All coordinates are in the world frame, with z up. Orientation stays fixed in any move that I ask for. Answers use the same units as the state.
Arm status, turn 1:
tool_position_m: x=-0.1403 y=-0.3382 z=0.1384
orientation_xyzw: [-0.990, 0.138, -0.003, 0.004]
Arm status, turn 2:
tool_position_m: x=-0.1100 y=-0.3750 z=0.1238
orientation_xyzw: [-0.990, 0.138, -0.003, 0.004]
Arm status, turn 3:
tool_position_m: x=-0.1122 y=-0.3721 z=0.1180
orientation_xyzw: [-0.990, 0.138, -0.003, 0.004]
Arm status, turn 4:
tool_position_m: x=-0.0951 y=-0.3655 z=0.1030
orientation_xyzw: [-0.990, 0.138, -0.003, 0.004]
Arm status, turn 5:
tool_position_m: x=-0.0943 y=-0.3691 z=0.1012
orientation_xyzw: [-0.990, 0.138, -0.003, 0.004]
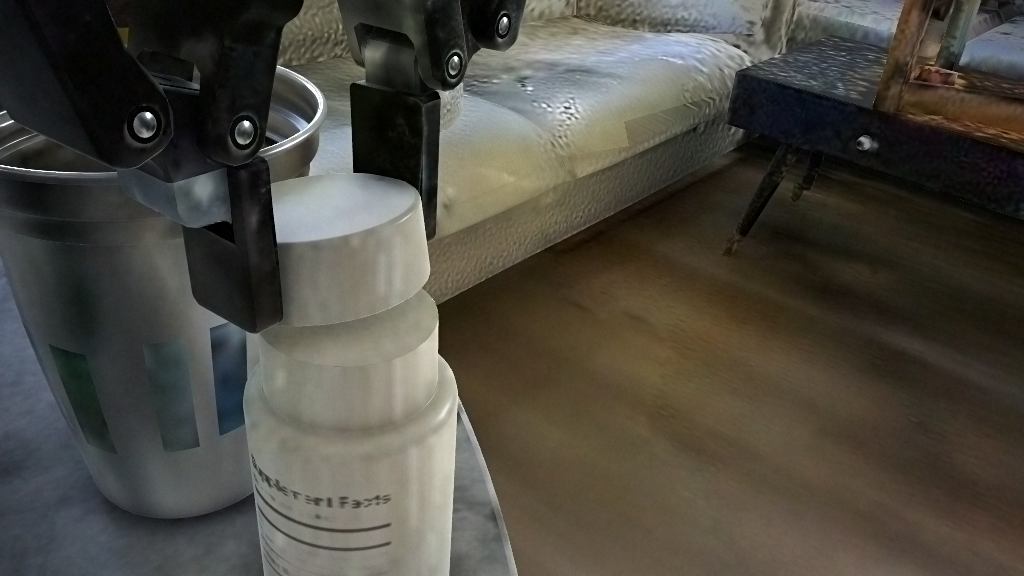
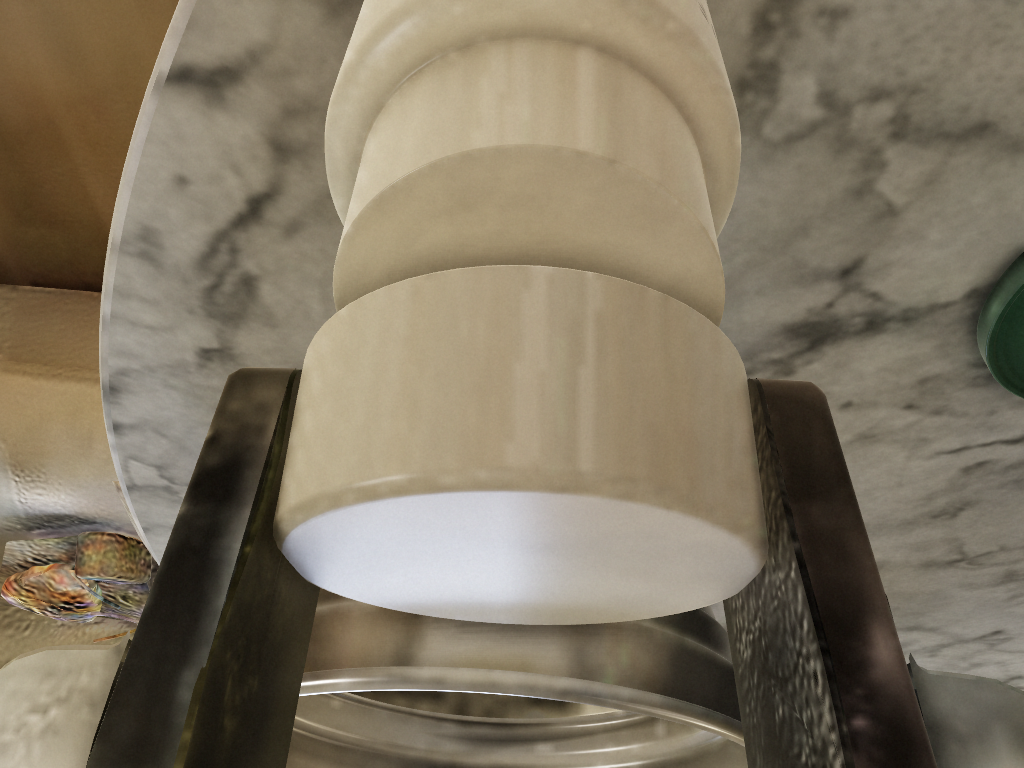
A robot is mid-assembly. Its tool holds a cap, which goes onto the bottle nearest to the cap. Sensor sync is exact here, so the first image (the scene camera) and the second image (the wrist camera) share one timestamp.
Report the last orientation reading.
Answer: [-0.990, 0.138, -0.003, 0.004]

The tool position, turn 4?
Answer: x=-0.0951 y=-0.3655 z=0.1030
